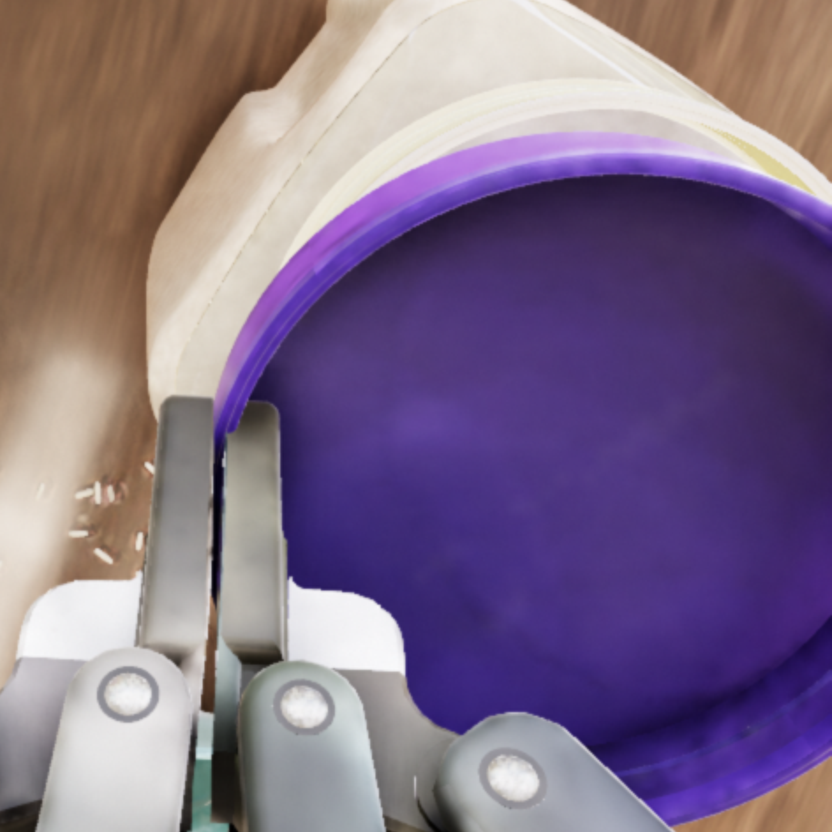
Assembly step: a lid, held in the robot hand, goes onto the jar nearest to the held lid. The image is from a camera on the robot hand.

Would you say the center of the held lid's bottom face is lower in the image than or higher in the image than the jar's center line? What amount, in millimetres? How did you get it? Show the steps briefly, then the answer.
Leading end at (550, 469), jar at (584, 412)
Gap along the axis ≈ 7.4 mm
Pushed straight on, it lands at (533, 450)
Its miss has a component of 37.8 px toward the bottom of the picture
Scale that way ≈ 6.81 px/mm
Offset = 37.8 / 6.81 = 5.6 mm
So: 5.6 mm lower
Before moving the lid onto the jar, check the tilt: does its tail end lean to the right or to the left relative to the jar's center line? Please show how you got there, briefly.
Leading end at (550, 469)
10 mm back along its center line: (571, 507)
If it were straight, that would be at (576, 499)
The difference has a component of 3.1 px to the left
At about 7.96 px/mm, that's 3.1 / 7.96 = 0.4 mm
Its tail end leans asin(0.4 / 10) = 2° that way, so its leading end points to the right
So: left
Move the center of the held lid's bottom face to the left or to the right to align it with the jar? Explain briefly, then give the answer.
Leading end at (550, 469), jar at (584, 412)
Gap along the axis ≈ 7.4 mm
Pushed straight on, it lands at (533, 450)
Its miss has a component of 48.0 px to the left
Scale that way ≈ 7.18 px/mm
Offset = 48.0 / 7.18 = 6.7 mm
So: right
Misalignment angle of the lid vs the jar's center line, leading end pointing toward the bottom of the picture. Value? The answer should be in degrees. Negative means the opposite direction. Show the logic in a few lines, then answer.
Leading end at (550, 469)
10 mm back along its center line: (571, 507)
If it were straight, that would be at (576, 499)
The difference has a component of 8.2 px toward the bottom of the picture
At about 7.44 px/mm, that's 8.2 / 7.44 = 1.1 mm
Its tail end leans asin(1.1 / 10) = 6° that way, so its leading end points toward the top of the picture
So: -6
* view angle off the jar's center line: 27 degrees
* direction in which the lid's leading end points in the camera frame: [0.05, -0.34, 0.94]
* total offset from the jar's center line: 8.7 mm
